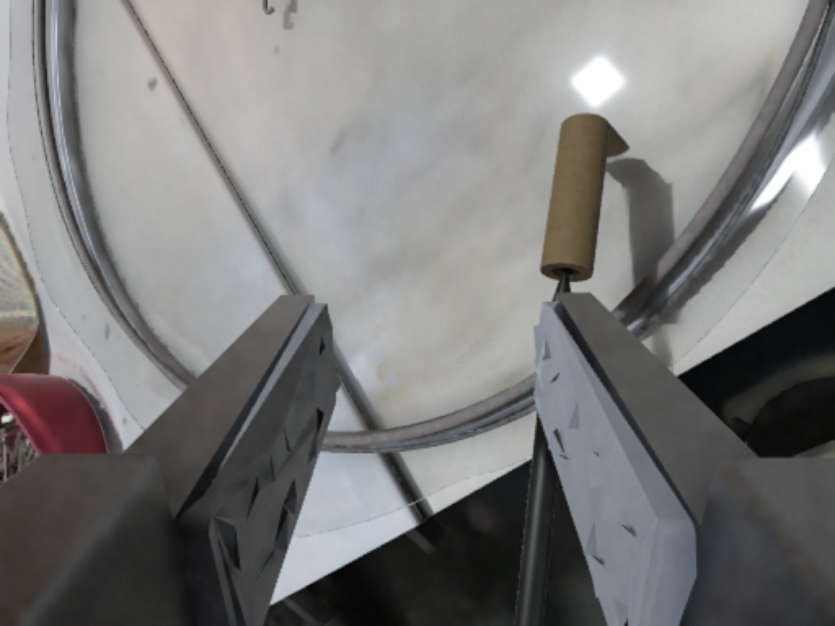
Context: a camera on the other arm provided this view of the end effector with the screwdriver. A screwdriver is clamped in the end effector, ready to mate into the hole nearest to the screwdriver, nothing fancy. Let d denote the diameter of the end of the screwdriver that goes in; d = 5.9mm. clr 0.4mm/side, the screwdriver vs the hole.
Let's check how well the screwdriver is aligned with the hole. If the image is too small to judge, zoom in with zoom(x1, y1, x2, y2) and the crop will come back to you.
zoom(460, 180, 630, 350)
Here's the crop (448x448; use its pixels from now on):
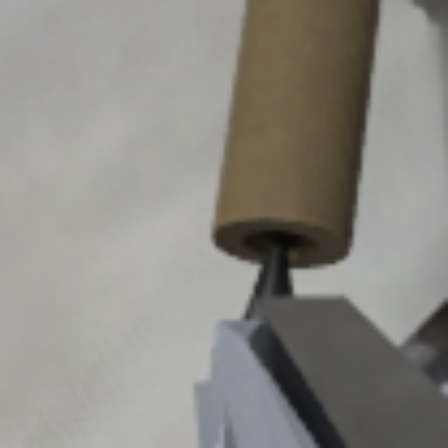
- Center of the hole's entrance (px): (280, 244)
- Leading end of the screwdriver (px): (277, 247)
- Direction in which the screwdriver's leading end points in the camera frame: [0.13, -0.98, 0.12]
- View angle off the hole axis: 69°
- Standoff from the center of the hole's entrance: 1.0 mm
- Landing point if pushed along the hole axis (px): (279, 236)
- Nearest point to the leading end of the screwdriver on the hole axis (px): (278, 255)
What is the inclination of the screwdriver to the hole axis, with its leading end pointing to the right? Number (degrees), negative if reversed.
-1
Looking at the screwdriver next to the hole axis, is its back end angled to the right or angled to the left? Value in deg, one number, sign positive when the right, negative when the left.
1
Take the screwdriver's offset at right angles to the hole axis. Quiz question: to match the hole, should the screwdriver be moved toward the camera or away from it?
Away from it
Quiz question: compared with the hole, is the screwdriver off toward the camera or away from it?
Toward it
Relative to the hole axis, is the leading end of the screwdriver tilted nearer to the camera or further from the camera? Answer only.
Nearer
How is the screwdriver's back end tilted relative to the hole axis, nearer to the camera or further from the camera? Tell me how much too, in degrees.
Further, 8°
